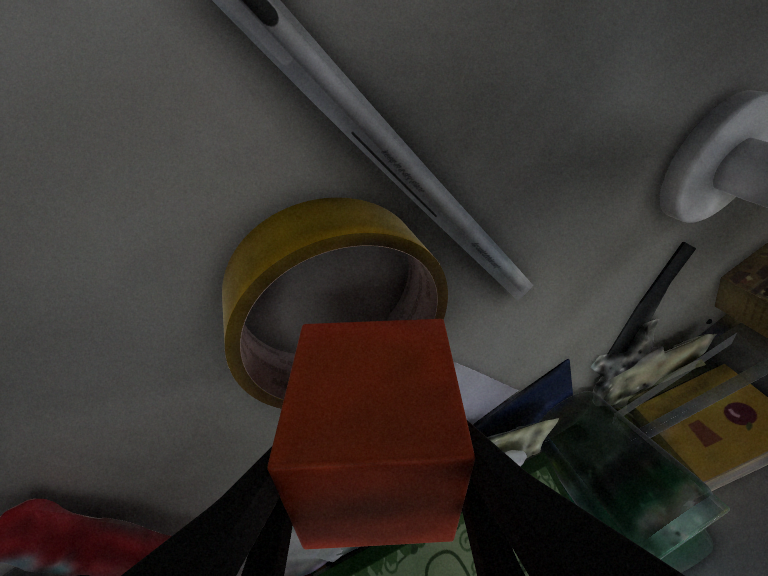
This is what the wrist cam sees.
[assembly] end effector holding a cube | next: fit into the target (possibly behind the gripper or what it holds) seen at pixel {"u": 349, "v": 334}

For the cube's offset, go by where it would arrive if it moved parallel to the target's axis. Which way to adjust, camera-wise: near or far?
Near.

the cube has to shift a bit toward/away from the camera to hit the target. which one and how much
toward, 12 mm

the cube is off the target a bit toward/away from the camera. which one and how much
away, 12 mm

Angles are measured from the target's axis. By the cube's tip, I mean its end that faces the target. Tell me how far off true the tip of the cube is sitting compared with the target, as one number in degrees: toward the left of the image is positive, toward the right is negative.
-19°

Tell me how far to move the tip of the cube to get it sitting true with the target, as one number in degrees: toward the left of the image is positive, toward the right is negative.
19°

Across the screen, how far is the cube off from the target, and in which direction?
3 mm to the right

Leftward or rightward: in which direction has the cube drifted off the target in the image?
Rightward

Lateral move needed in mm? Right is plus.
-3 mm
